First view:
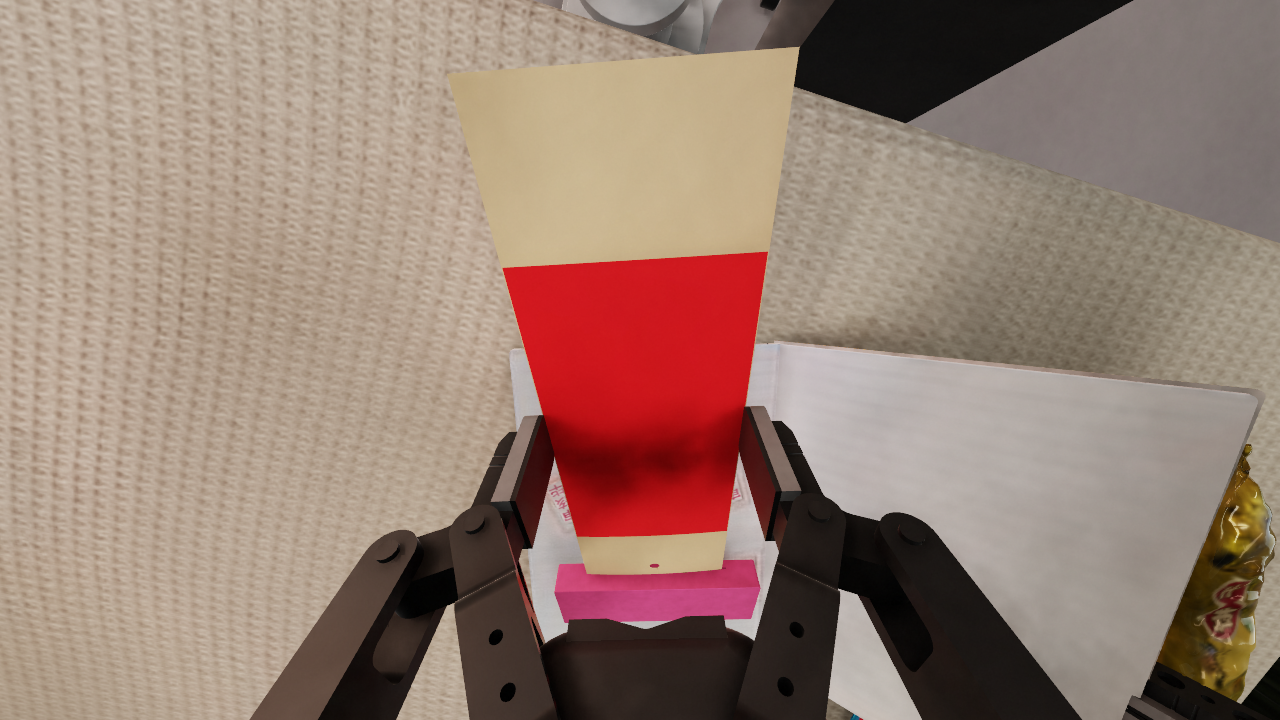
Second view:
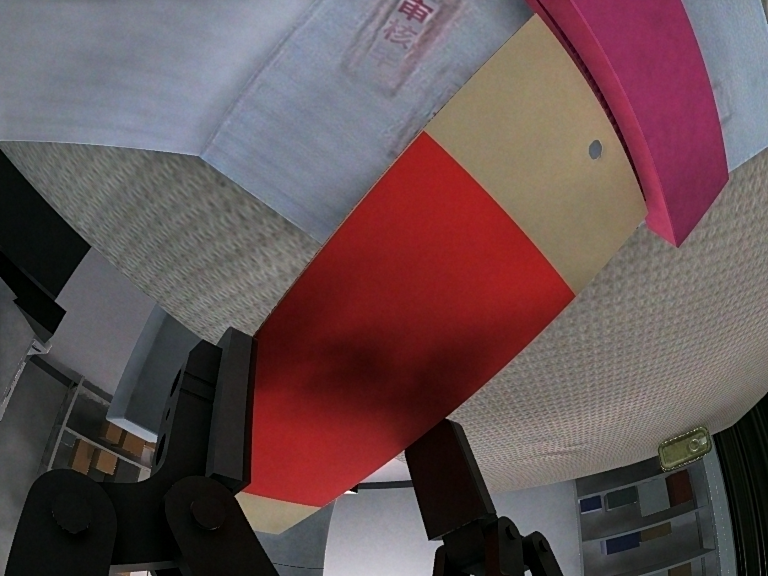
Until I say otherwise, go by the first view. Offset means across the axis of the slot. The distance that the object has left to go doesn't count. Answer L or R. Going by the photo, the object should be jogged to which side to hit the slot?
R

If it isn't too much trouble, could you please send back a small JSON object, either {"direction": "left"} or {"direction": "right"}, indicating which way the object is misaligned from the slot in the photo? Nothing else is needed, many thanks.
{"direction": "left"}

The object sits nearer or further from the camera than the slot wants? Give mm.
Nearer, 2.0 mm.

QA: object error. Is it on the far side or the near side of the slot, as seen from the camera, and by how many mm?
Near side, 2.0 mm
